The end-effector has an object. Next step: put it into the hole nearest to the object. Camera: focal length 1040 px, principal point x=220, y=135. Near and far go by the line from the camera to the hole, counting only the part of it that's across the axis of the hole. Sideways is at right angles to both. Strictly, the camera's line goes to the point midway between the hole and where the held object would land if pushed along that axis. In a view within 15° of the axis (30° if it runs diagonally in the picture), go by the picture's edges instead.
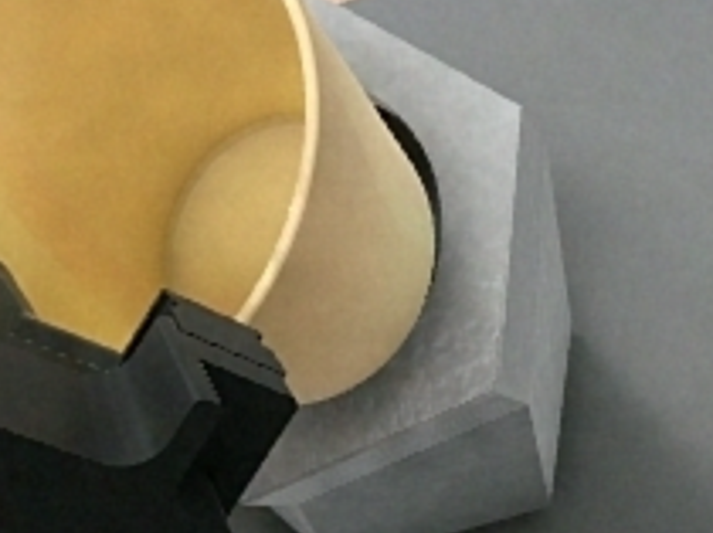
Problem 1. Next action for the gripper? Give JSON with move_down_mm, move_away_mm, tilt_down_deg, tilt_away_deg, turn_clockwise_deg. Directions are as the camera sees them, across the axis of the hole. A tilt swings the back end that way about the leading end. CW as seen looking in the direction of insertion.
{"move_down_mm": -2.5, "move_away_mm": 5.3, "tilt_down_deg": -1, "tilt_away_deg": -1, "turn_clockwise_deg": 0}
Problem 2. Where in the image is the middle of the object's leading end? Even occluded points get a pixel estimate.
x=292, y=251
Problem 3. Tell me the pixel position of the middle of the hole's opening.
x=279, y=230
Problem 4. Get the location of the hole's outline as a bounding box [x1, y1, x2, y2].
[137, 75, 440, 399]
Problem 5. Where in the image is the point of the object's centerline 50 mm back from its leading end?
x=155, y=192
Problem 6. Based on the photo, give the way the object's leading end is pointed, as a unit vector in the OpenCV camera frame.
[0.47, 0.28, 0.84]
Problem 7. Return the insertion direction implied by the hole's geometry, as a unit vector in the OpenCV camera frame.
[0.45, 0.29, 0.85]
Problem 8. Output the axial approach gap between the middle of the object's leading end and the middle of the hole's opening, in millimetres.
1.6 mm
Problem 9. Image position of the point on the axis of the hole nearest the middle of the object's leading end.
x=275, y=229
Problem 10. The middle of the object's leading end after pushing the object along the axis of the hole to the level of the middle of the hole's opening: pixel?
x=295, y=253
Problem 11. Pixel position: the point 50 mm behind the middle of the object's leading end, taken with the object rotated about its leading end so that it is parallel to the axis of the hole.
x=164, y=187
